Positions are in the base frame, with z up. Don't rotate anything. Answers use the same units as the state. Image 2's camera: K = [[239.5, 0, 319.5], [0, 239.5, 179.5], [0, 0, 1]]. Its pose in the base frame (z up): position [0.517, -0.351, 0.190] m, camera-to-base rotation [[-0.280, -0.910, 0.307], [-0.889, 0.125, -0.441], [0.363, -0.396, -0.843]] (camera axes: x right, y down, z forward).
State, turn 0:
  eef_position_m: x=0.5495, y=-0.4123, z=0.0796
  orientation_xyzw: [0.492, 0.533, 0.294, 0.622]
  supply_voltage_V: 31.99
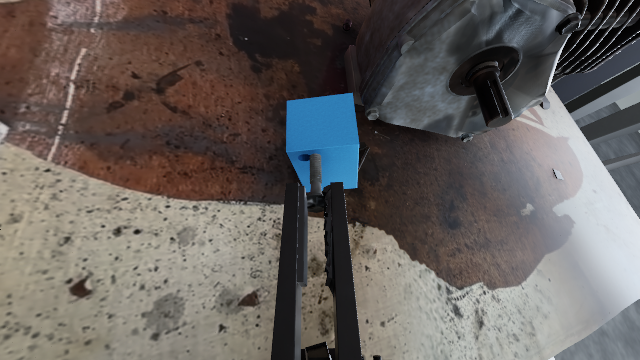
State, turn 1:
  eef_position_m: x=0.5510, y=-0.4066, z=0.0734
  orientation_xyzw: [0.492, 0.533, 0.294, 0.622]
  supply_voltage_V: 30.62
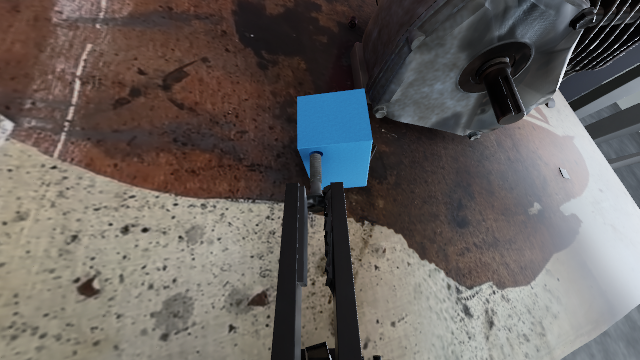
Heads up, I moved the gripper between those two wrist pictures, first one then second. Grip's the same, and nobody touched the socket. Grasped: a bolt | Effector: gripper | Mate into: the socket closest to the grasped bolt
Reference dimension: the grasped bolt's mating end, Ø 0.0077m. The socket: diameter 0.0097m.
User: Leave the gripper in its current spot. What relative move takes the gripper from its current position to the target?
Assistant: x=0.0000, y=0.0000, z=0.0000
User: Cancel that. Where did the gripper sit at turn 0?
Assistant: x=0.5495, y=-0.4123, z=0.0796
